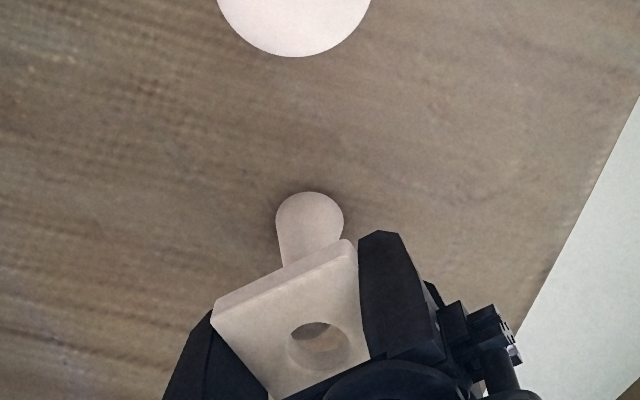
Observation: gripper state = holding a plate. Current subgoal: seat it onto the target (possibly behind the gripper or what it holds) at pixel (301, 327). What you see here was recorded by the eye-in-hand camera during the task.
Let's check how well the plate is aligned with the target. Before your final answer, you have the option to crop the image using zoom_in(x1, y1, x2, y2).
zoom_in(130, 70, 460, 400)
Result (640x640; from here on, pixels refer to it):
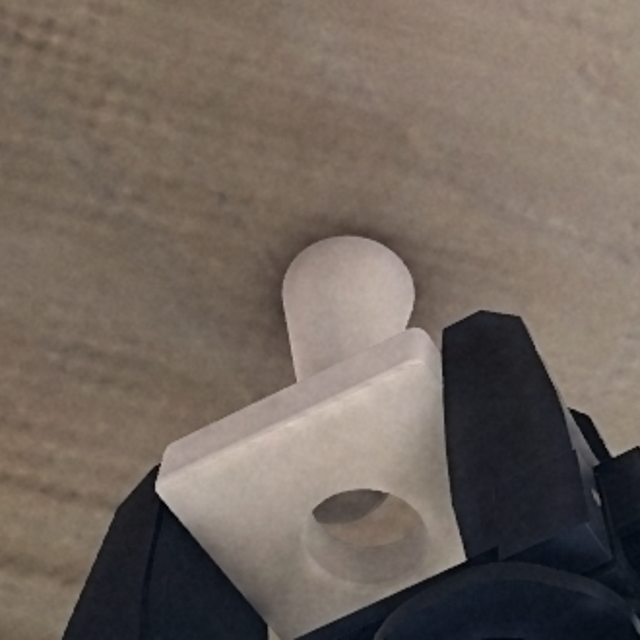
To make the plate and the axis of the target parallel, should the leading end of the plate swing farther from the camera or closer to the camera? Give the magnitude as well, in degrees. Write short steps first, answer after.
Leading end at (371, 495)
10 mm back along its center line: (368, 540)
If it were straight, that would be at (369, 540)
The difference has a component of 0.3 px closer to the camera
At about 5.53 px/mm, that's 0.3 / 5.53 = 0.1 mm
Its rear end leans asin(0.1 / 10) = 1° that way, so its leading end points farther from the camera
Answer: 1° closer
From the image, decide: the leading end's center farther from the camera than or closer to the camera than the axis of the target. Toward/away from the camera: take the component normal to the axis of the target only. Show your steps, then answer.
Leading end at (371, 495), target at (332, 498)
Gap along the axis ≈ 0.9 mm
Pushed straight on, it lands at (371, 491)
Its miss has a component of 9.5 px closer to the camera
Scale that way ≈ 5.35 px/mm
Offset = 9.5 / 5.35 = 1.8 mm
Answer: Closer
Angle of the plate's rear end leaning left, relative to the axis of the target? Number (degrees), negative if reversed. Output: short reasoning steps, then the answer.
Leading end at (371, 495)
10 mm back along its center line: (368, 540)
If it were straight, that would be at (369, 540)
The difference has a component of 1.1 px left
At about 7.1 px/mm, that's 1.1 / 7.1 = 0.2 mm
Its rear end leans asin(0.2 / 10) = 1° that way, so its leading end points right
Answer: +1
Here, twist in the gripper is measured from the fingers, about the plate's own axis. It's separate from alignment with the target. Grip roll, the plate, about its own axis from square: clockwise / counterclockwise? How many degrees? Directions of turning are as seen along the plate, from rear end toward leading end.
1° clockwise
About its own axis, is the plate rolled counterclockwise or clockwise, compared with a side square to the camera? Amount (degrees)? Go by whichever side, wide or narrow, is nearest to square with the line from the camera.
34° counterclockwise
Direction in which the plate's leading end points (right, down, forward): [0.04, -0.47, 0.88]
